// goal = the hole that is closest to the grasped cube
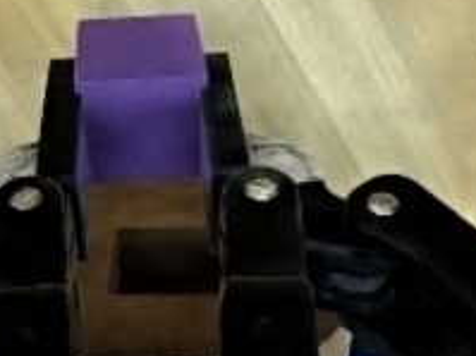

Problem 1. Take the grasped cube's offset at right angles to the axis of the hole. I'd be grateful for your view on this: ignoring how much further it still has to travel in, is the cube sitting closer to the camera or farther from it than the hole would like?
closer
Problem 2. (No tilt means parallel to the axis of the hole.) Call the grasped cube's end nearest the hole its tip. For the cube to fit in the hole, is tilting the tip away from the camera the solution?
No
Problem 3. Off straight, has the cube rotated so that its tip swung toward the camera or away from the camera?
Away from the camera
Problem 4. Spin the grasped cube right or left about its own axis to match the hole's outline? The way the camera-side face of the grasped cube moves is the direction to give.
Left
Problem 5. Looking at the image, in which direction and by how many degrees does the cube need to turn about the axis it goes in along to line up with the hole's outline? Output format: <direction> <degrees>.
clockwise 5
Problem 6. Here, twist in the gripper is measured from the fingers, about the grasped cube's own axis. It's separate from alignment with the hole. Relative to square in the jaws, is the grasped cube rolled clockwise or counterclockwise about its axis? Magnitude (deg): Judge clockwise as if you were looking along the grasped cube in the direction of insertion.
2° counterclockwise
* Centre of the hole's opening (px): [168, 259]
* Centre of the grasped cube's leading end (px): [143, 144]
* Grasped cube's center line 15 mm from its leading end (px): [140, 88]
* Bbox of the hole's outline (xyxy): [106, 227, 226, 294]
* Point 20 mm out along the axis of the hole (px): [166, 192]
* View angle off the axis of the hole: 53°
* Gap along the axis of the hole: 35 mm
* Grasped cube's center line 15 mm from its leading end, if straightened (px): [141, 82]
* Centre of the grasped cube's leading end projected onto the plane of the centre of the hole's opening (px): [149, 270]
